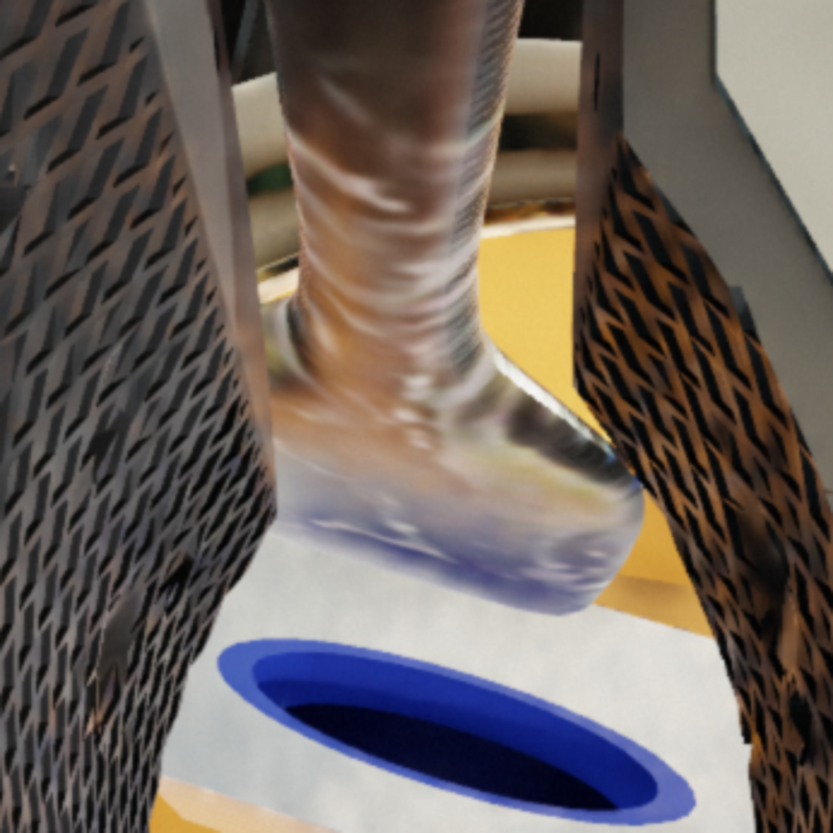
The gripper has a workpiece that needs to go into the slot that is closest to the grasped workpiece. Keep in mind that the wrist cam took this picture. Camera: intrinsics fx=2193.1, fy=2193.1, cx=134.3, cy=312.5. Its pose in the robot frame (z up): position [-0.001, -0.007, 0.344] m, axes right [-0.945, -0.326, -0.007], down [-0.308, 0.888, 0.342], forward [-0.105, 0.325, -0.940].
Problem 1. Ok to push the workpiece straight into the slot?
No. Move the workpiece 6 mm right and 11 mm down in the image. Then guide it straight in.
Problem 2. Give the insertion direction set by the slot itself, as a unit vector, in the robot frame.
[-0.32, 0.55, -0.77]
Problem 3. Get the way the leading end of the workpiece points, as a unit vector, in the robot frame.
[-0.30, 0.55, -0.78]
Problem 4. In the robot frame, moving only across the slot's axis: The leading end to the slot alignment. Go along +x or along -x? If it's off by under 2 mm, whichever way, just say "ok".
-x
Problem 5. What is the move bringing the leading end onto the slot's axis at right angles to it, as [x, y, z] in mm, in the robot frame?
[-8.1, 5.6, 7.3]
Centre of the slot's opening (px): (450, 729)
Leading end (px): (387, 570)
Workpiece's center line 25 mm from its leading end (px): (387, 508)
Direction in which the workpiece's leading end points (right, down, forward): [0.11, 0.32, 0.94]
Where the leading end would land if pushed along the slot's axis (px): (391, 631)
